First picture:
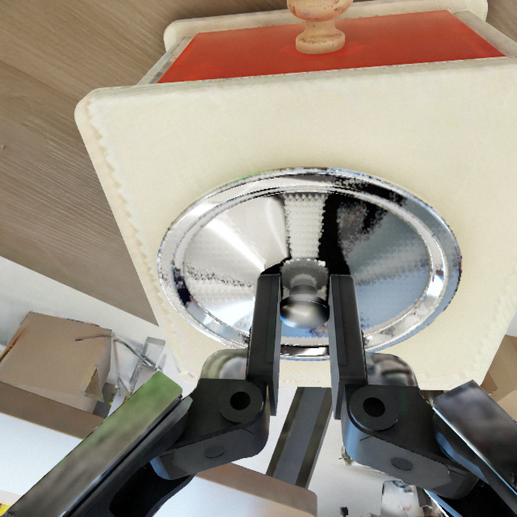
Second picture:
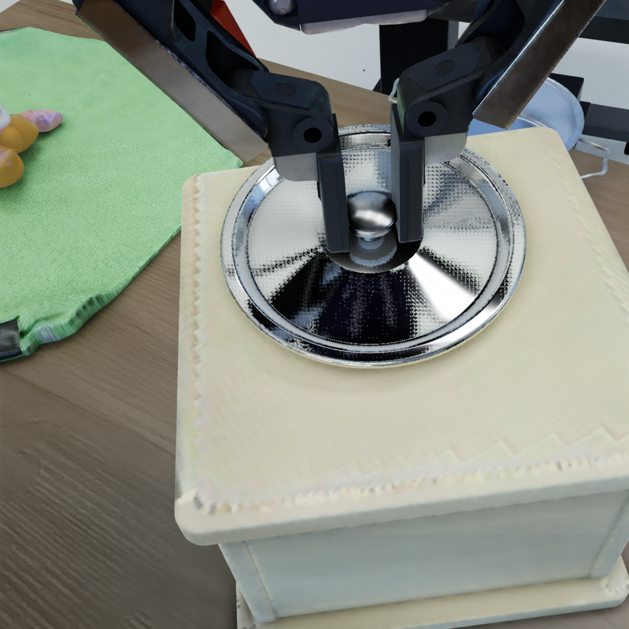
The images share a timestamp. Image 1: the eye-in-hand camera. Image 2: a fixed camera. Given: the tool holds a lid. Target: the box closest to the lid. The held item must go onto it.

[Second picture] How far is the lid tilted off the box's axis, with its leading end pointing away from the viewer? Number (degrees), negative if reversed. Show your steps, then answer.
Leading end at (370, 238)
10 mm back along its center line: (370, 219)
If it were straight, that would be at (369, 216)
The difference has a component of 2.6 px toward the viewer
At about 2.18 px/mm, that's 2.6 / 2.18 = 1.2 mm
Its tail end leans asin(1.2 / 10) = 7° that way, so its leading end points away from the viewer
Answer: 7
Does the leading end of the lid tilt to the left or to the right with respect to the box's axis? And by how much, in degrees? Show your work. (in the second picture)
Leading end at (370, 238)
10 mm back along its center line: (370, 219)
If it were straight, that would be at (369, 216)
The difference has a component of 0.6 px to the right
At about 3.16 px/mm, that's 0.6 / 3.16 = 0.2 mm
Its tail end leans asin(0.2 / 10) = 1° that way, so its leading end points to the left
Answer: 1 degree left
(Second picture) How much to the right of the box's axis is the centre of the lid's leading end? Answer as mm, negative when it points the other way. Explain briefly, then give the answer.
Leading end at (370, 238), box at (399, 290)
Gap along the axis ≈ 12.9 mm
Pushed straight on, it lands at (372, 265)
Its miss has a component of 26.8 px to the left
Scale that way ≈ 2.99 px/mm
Offset = 26.8 / 2.99 = 9.0 mm
Answer: -9.0
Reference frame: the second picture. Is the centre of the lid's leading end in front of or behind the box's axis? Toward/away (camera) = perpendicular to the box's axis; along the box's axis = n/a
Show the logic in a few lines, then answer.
The second picture: leading end at (370, 238), box at (399, 290)
The first picture: leading end at (303, 282), box at (323, 282)
Let g be the gap along the axis, d the offset away from the second picture's camera, and s the offset to the right in the second picture
s ≈ -9.0 mm
In the second picture it looks 17.1 mm out along the axis: 0.66 g + 0.75 d + 0.02 s = 17.1
In the first picture it looks -0.2 mm out along the axis: 0.71 g - 0.7 d + 0.12 s = -0.2
Solving: g = 12.8 mm, d = 11.8 mm
Answer: Behind
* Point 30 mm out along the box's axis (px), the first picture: (326, 346)
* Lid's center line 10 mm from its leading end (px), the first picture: (303, 306)
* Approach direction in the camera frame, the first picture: [0.09, -0.66, 0.74]
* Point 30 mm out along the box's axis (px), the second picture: (398, 224)
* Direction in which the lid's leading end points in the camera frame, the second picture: [0.08, 0.54, 0.84]
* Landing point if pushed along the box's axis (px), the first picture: (303, 258)
